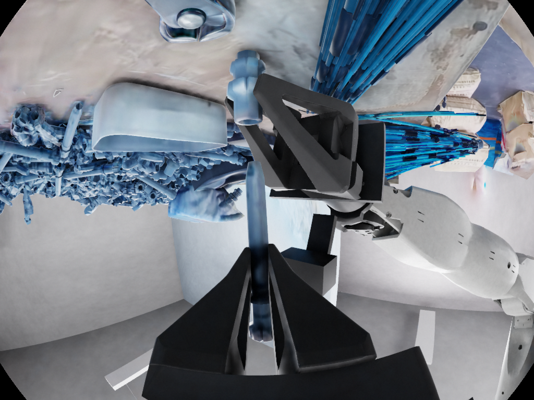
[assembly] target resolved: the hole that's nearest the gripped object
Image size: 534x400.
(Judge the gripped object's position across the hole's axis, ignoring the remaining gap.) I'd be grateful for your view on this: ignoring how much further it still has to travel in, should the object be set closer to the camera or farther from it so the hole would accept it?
closer

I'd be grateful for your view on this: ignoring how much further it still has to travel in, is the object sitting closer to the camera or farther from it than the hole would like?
farther

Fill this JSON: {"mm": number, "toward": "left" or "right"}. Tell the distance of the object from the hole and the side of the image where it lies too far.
{"mm": 2.2, "toward": "right"}

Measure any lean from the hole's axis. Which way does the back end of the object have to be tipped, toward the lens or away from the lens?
Away from the lens

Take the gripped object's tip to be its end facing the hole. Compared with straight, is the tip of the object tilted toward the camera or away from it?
The tip is tilted 10.9° away from the camera.

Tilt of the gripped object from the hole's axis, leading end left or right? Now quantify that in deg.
left, 0.3°
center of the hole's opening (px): (248, 121)
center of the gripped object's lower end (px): (254, 162)
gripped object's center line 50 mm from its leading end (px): (259, 254)
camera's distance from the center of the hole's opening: 11.7 cm

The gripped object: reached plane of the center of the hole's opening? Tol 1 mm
no
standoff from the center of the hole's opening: 21.7 mm
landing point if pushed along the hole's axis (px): (252, 124)
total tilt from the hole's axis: 10.9°
